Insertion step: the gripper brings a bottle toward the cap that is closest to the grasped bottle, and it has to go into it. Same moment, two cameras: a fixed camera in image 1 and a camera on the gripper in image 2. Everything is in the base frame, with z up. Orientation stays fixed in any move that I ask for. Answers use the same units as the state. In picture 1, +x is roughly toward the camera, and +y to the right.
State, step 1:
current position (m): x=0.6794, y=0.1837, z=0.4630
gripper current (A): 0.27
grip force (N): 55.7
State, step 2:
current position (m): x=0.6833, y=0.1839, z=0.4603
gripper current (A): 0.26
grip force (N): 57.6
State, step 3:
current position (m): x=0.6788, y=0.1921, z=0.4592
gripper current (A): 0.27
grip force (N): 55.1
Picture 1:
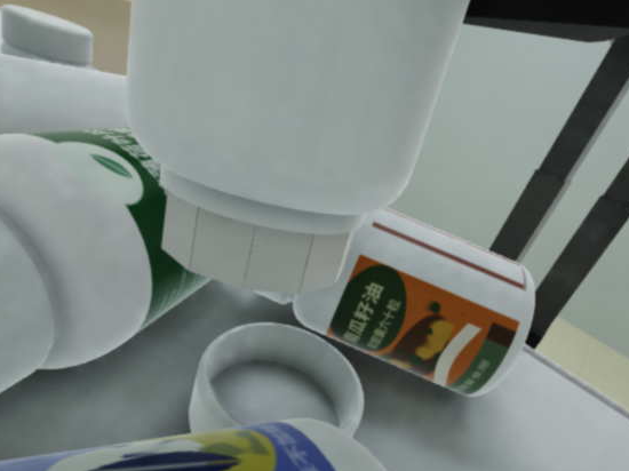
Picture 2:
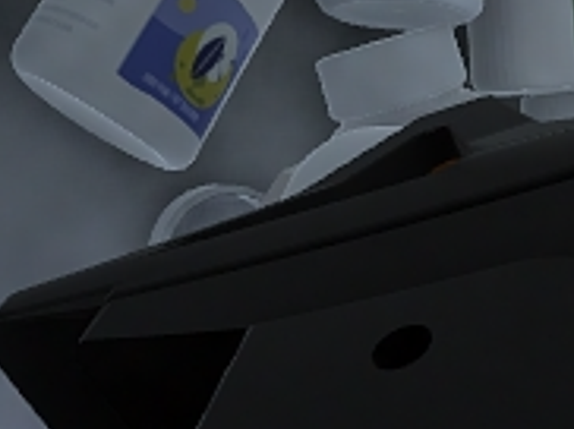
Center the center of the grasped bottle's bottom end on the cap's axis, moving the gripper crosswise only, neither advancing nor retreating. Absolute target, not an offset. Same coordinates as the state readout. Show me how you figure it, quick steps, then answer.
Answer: Now at x=0.6788, y=0.1921, z=0.4592
Move by x=-0.0019, y=0.0146, z=0.0000
x: 0.6788 - 0.0019 = 0.6769
y: 0.1921 + 0.0146 = 0.2067
z: 0.4592 + 0.0000 = 0.4592
=> x=0.6769, y=0.2067, z=0.4592
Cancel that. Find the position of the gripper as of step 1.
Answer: x=0.6794, y=0.1837, z=0.4630
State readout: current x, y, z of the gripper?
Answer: x=0.6788, y=0.1921, z=0.4592
